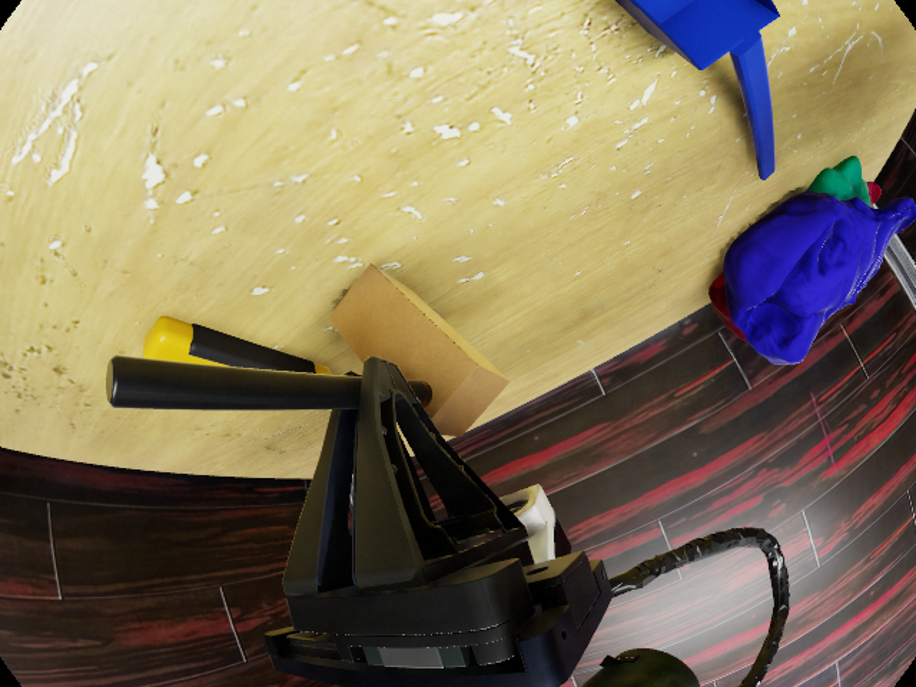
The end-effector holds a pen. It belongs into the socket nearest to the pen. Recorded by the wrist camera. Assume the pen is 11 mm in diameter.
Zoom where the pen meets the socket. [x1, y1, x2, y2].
[320, 310, 470, 460]
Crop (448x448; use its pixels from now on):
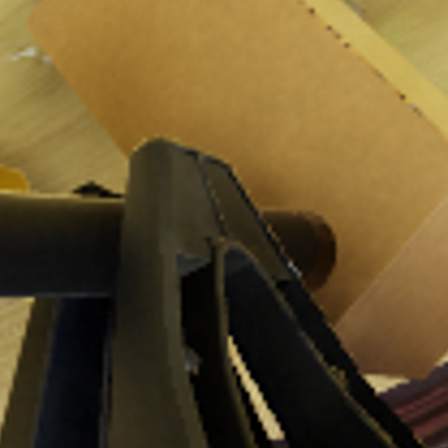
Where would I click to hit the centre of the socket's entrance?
(298, 254)
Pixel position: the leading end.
(290, 248)
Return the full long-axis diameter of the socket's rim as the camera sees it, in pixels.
89
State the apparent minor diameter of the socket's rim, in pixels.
75
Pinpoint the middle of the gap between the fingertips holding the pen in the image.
(142, 186)
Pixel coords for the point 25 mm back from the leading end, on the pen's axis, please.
(178, 247)
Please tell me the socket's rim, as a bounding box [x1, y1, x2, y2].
[260, 210, 336, 298]
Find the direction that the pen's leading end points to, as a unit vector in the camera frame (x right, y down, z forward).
[0.46, 0.11, 0.88]
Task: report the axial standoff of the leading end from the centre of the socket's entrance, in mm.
3.6
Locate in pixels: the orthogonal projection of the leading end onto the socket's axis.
(284, 250)
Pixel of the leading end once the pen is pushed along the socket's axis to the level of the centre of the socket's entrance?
(303, 252)
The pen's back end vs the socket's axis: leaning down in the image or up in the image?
Down
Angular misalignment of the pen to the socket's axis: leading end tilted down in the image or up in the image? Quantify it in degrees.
8.0° up
